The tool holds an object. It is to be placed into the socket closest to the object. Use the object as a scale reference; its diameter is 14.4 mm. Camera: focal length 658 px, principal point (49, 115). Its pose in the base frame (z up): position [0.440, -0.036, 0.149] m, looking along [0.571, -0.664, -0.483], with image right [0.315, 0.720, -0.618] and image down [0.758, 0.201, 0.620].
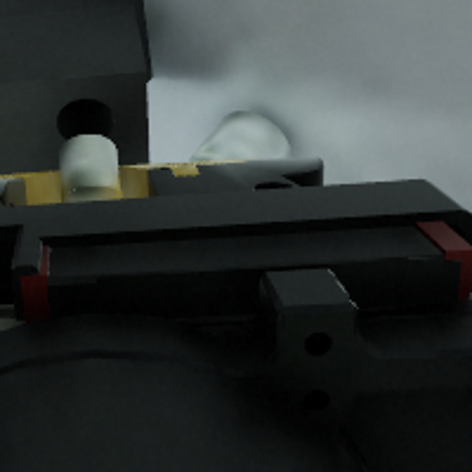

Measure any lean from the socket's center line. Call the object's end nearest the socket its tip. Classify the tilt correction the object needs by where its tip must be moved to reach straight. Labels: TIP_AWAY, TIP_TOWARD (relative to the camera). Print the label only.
TIP_AWAY
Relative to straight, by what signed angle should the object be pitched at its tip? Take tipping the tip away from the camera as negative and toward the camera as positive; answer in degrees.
-14°
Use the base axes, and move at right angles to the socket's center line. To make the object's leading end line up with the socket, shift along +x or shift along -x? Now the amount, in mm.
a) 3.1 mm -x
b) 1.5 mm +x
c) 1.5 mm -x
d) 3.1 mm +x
c
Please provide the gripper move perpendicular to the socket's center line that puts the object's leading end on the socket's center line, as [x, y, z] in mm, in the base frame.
[-1.5, 0.3, -0.2]
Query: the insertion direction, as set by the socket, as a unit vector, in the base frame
[0.00, -0.64, -0.76]
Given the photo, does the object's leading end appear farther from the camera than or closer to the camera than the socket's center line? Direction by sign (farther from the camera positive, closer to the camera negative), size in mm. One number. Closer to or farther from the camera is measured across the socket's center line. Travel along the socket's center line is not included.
+1.6
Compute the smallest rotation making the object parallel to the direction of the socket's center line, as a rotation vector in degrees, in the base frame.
[-2, -11, 9]
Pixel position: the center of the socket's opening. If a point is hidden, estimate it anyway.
(85, 122)
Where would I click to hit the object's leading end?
(87, 150)
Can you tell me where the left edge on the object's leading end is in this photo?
(58, 152)
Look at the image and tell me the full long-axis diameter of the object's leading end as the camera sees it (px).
58 px
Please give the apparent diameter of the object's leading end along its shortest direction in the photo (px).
33 px
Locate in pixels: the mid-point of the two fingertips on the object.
(91, 194)
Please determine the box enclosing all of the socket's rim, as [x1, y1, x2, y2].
[56, 98, 114, 144]
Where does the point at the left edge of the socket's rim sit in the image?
(56, 124)
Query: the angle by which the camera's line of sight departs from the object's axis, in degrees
54°
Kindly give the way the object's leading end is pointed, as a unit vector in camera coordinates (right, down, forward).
[-0.03, -0.78, 0.63]
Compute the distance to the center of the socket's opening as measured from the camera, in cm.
17.1 cm
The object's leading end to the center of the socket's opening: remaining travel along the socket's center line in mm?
9.3 mm
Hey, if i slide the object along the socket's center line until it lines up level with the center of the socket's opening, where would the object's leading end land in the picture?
(86, 127)
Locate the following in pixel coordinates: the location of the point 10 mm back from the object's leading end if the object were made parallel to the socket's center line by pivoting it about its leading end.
(88, 177)
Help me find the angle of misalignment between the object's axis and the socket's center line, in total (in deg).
14°
